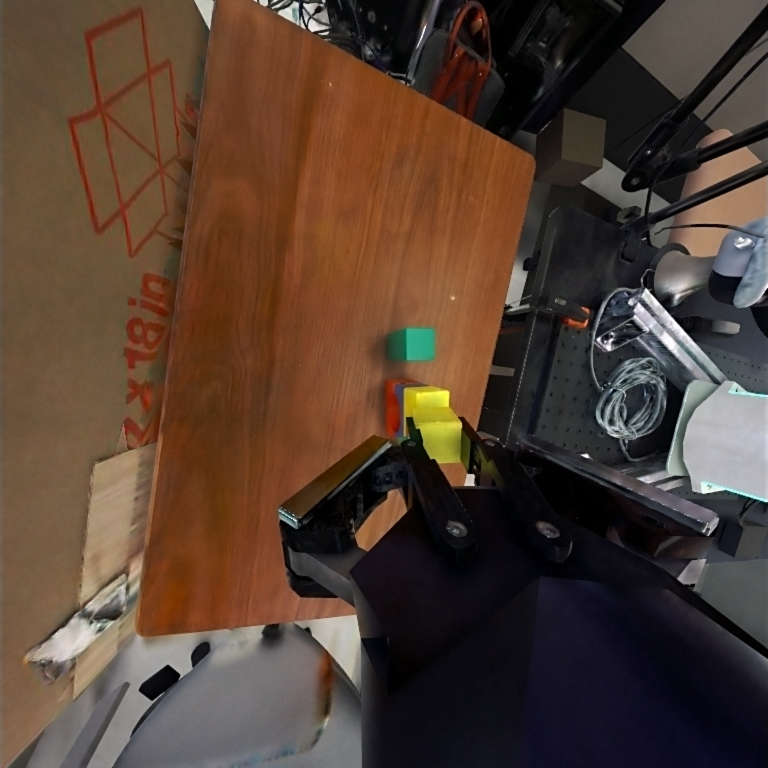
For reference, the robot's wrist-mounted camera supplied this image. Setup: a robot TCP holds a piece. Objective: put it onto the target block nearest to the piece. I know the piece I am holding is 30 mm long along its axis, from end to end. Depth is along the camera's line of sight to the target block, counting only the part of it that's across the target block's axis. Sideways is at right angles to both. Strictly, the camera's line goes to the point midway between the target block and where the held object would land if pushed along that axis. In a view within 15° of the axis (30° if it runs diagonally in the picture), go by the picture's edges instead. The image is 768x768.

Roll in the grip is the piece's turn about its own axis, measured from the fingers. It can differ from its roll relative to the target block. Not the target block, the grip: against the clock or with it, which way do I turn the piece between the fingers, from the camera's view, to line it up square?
with
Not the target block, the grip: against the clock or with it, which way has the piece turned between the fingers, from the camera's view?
against
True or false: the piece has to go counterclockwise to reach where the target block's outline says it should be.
False.
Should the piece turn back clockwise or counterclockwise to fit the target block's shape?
clockwise
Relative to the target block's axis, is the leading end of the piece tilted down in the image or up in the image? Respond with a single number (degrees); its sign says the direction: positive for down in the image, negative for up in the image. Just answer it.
-14
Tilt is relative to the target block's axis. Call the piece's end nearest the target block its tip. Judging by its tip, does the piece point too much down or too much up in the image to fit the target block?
up
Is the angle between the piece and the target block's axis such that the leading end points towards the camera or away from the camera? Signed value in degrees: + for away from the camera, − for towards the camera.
+9
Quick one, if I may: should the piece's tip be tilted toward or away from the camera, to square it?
Toward
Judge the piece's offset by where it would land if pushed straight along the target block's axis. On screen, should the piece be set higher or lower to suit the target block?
lower
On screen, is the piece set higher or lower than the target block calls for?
higher
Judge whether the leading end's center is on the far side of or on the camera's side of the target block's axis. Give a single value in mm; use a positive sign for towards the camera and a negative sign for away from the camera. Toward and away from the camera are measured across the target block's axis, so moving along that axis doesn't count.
+8.1
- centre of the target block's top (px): (432, 429)
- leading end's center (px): (430, 424)
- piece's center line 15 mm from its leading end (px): (434, 433)
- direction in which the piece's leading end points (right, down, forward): [0.01, -0.22, 0.97]
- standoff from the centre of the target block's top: 7.6 mm
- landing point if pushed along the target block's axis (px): (426, 422)
